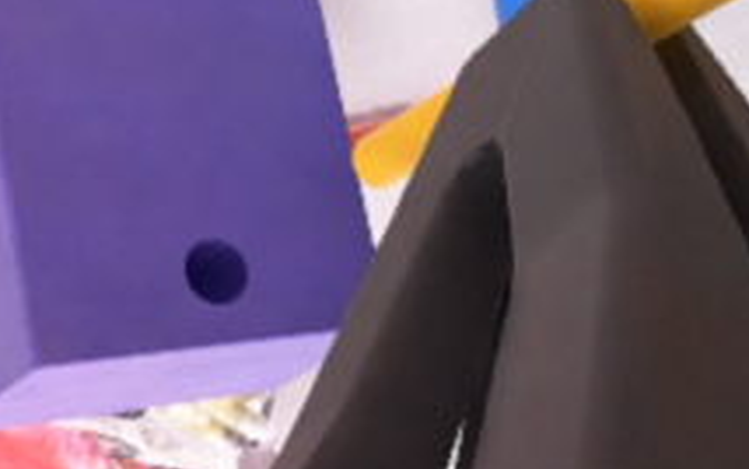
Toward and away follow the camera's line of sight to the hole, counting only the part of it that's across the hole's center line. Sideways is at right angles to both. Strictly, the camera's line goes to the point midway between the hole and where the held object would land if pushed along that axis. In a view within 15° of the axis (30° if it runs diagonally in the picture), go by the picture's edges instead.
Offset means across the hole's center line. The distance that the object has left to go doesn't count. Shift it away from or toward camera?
Toward
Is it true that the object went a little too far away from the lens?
Yes
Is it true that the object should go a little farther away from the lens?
No
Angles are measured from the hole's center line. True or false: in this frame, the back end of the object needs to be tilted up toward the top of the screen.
True
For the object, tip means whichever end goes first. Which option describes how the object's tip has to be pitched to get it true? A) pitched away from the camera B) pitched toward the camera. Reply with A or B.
B
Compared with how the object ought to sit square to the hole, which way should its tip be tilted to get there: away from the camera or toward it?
Toward it
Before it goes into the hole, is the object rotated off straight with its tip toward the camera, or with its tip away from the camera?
It's rotated with its tip away from the camera.
